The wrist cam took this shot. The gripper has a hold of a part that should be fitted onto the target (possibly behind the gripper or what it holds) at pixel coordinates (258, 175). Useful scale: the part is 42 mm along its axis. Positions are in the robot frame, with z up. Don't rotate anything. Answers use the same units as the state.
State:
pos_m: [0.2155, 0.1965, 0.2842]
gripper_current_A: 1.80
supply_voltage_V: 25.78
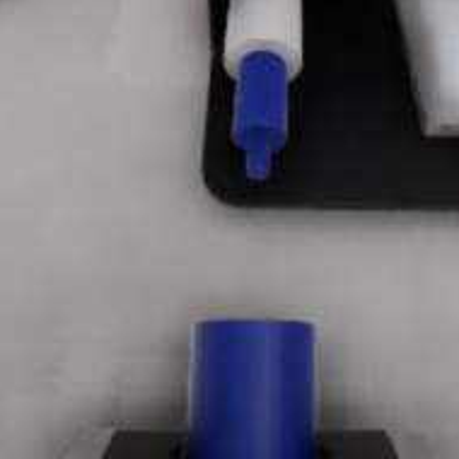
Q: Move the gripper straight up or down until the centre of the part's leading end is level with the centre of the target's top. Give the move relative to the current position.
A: [0.0000, 0.0000, -0.0271]
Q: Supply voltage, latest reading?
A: 25.78 V
